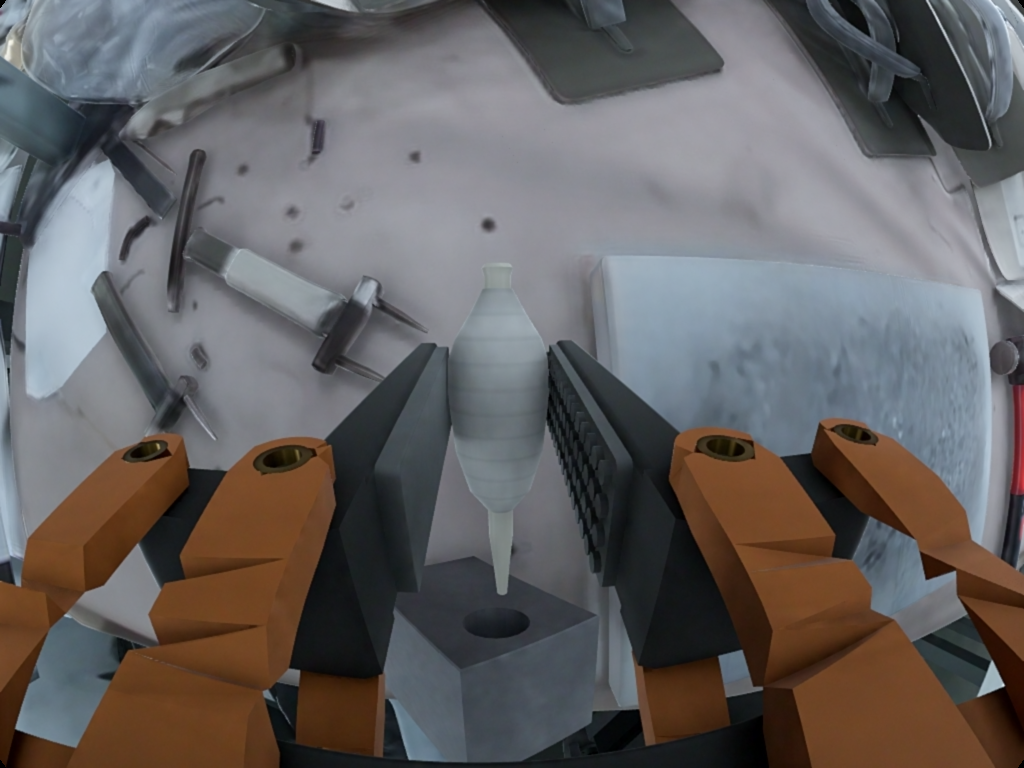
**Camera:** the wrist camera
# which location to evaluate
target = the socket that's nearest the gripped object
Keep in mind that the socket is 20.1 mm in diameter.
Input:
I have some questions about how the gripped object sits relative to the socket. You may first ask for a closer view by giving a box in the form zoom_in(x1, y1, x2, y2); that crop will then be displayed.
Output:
zoom_in(300, 320, 690, 710)
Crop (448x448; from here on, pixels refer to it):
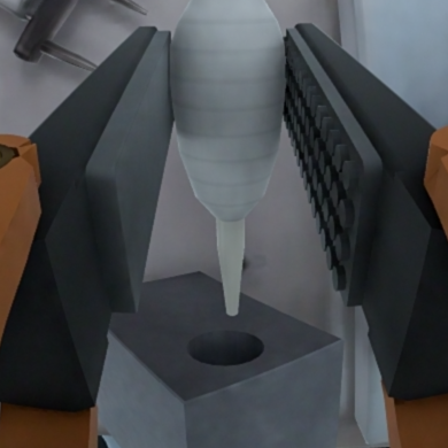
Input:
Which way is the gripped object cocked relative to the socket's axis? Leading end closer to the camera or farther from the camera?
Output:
Farther
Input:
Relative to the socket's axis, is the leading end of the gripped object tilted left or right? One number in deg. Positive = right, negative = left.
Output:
0.2
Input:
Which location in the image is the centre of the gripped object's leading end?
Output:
[232, 312]
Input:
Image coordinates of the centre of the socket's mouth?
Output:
[225, 346]
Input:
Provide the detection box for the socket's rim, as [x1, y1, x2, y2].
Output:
[186, 330, 264, 365]
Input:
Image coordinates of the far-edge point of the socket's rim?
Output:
[225, 330]
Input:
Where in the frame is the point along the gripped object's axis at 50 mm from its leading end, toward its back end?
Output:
[229, 123]
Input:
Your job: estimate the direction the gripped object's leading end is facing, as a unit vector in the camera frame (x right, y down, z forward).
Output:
[0.01, 0.99, 0.17]
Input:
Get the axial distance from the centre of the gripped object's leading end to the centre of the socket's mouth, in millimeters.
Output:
10.3 mm
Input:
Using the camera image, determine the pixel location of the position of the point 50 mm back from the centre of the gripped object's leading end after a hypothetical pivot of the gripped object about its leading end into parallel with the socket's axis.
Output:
[229, 116]
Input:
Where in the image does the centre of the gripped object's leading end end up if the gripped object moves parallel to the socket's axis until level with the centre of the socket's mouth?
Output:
[232, 347]
